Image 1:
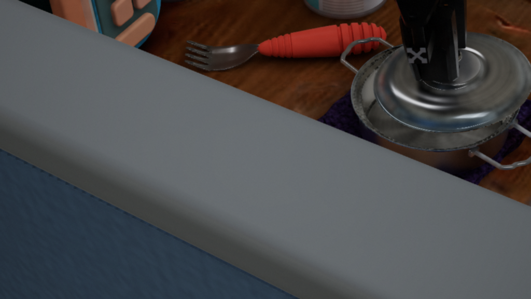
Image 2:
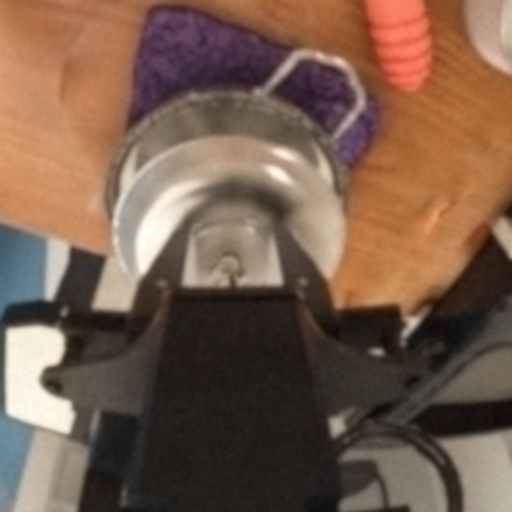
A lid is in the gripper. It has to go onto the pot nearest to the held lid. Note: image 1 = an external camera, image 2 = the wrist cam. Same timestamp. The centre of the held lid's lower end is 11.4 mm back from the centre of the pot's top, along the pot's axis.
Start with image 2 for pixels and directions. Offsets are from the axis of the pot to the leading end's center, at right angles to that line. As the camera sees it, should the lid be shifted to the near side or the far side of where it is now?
the near side

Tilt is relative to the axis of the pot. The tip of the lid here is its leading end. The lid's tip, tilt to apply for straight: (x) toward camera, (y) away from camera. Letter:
x

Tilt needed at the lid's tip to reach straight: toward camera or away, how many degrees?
Toward, 6°

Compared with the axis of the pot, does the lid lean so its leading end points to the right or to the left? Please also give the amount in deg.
0°
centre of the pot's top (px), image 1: (435, 94)
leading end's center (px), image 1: (452, 80)
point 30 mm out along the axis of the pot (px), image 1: (437, 55)
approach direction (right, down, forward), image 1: [0.08, 0.72, 0.69]
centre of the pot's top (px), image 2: (225, 210)
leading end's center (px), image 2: (228, 245)
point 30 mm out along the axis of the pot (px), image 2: (225, 260)
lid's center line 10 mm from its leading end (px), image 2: (228, 260)
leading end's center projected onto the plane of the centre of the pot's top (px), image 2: (228, 228)
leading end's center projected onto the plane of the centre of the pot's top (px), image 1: (451, 94)

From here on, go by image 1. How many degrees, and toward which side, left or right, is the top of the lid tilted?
6 degrees, left
